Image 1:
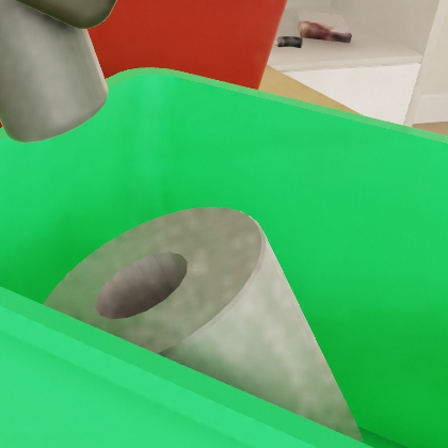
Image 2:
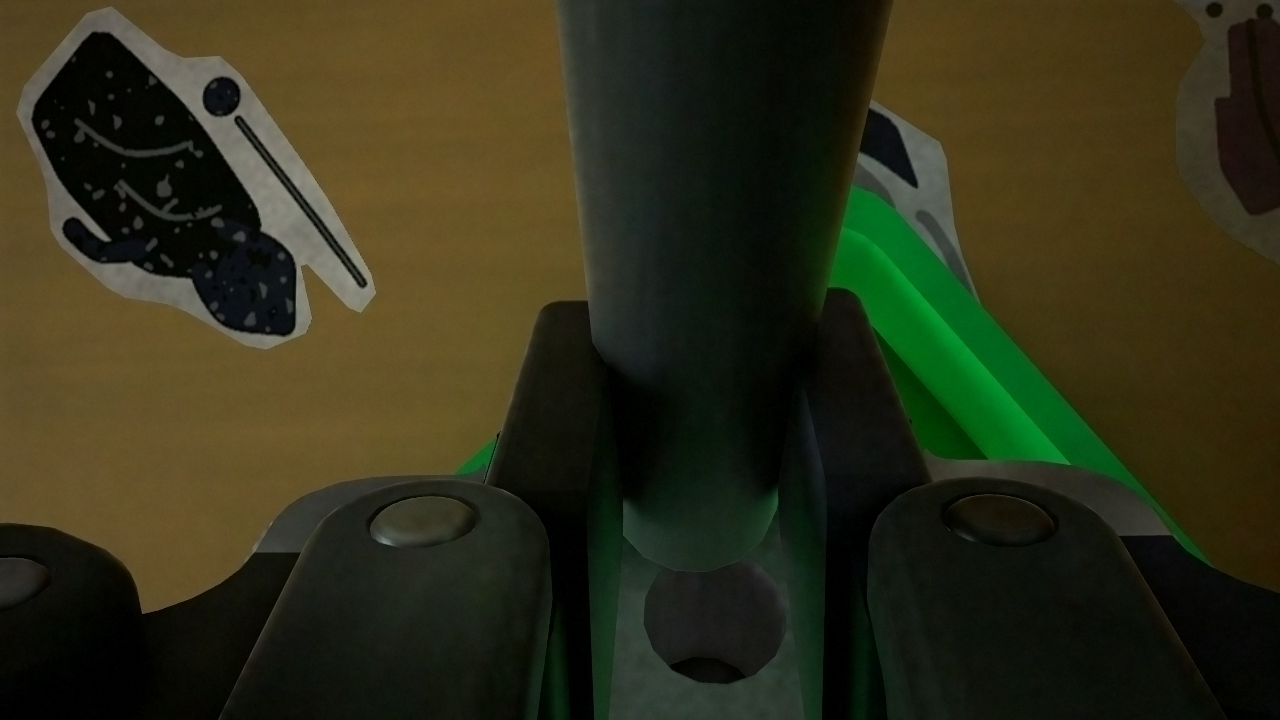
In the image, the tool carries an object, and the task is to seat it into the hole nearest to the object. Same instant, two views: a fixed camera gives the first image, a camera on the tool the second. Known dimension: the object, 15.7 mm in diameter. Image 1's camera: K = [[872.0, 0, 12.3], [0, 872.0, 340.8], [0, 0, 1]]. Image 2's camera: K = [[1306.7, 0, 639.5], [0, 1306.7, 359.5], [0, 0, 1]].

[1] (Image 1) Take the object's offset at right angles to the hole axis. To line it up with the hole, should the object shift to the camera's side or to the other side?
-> the other side
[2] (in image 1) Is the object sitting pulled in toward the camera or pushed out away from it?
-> Pulled in toward the camera, 3.5 mm.
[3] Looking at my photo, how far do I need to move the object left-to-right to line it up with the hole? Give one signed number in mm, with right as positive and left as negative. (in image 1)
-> -2.0 mm
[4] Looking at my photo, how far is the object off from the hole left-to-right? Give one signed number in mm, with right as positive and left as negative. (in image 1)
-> +2.0 mm
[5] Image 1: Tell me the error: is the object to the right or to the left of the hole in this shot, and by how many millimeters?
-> To the right, 2.0 millimeters
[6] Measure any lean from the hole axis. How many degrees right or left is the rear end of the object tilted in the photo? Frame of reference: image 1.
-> 8° right.
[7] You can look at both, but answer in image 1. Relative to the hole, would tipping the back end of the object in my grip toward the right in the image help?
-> No
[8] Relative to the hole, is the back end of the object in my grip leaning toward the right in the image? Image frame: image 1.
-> Yes
